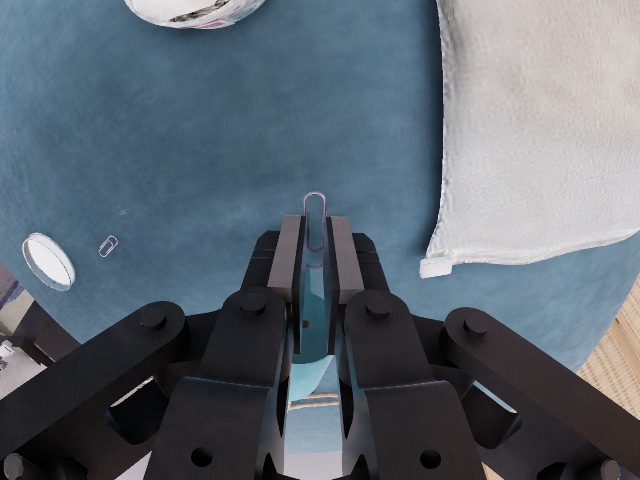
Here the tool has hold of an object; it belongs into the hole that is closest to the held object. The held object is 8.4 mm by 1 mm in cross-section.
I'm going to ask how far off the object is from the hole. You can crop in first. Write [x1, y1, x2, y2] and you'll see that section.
[190, 160, 390, 360]
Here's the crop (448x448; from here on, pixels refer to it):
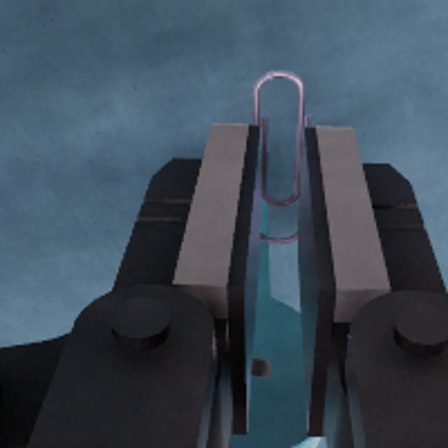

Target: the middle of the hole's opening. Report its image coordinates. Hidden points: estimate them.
(236, 364)

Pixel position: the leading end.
(279, 244)

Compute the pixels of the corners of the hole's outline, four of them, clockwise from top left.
(205, 352), (267, 360), (267, 377), (204, 368)

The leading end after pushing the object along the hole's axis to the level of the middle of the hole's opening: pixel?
(251, 342)

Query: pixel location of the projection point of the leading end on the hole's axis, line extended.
(262, 266)

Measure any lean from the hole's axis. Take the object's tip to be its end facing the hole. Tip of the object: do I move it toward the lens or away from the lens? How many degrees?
Away from the lens, 5°

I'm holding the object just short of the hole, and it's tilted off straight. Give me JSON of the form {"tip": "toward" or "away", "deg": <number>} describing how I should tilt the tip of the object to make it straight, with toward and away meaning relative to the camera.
{"tip": "away", "deg": 5}

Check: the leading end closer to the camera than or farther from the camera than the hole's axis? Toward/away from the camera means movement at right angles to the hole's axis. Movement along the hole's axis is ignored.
Farther

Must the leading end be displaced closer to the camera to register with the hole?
Yes

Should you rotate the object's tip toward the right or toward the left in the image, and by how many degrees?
Toward the left, 12°

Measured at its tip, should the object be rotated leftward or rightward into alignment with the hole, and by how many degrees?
Leftward, 12°

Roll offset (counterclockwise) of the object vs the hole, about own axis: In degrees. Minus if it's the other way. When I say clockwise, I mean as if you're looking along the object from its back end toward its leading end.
+4

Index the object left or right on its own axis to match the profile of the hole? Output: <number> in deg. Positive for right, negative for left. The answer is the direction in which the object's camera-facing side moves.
-4

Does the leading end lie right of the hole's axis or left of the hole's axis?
Right

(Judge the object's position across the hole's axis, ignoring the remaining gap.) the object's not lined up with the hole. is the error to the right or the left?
to the right
